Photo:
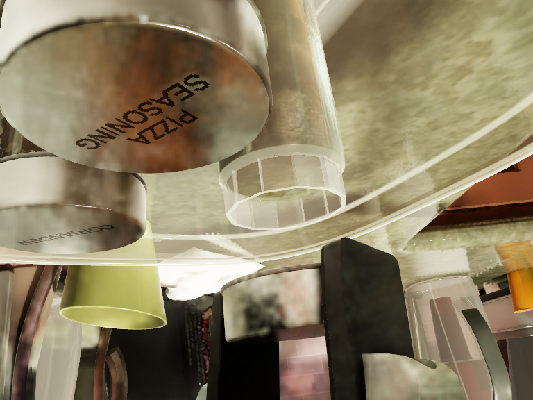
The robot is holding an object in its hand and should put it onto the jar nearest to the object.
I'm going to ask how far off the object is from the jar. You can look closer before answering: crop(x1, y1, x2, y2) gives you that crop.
crop(140, 140, 400, 400)
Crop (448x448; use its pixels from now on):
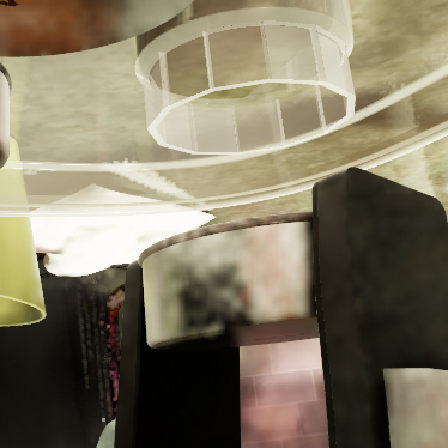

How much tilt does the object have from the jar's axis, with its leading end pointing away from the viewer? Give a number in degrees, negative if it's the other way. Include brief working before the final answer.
If it were straight, the object would be seen about 80° from end-on
It's seen about 79° from end-on
Its rear end leans 80 - 79 = 1° toward the viewer, so its leading end points away from the viewer
Answer: 1

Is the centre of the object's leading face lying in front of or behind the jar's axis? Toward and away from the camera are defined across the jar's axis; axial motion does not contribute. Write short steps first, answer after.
Leading end at (273, 245), jar at (252, 122)
Gap along the axis ≈ 22.7 mm
Pushed straight on, it lands at (255, 117)
Its miss has a component of 3.9 px toward the viewer
Scale that way ≈ 1.91 px/mm
Offset = 3.9 / 1.91 = 2.0 mm
Answer: In front
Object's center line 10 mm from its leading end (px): (281, 307)
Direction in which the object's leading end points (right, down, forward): [-0.10, -0.92, 0.38]
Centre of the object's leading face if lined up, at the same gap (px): (270, 247)
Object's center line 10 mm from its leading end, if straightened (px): (282, 307)
